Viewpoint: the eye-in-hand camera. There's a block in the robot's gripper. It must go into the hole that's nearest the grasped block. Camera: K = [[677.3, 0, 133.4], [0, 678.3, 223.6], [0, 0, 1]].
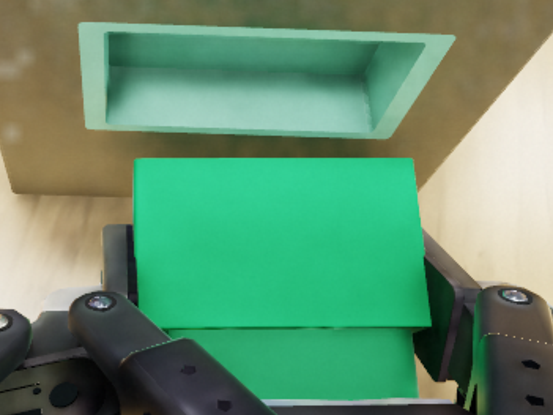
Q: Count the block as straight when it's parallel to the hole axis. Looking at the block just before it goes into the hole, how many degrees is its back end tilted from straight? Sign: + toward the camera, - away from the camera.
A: -10°
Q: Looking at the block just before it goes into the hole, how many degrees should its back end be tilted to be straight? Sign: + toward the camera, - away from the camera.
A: +10°
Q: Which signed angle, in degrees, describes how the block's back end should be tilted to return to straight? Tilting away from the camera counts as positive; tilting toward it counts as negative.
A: -10°
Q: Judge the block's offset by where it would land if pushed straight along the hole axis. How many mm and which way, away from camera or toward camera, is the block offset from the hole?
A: 26.0 mm away from the camera.
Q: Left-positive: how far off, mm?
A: -0.8 mm
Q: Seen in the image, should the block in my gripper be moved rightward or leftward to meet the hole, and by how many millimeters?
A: Leftward, 0.8 mm
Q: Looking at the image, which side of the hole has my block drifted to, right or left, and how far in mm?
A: Right, 0.8 mm
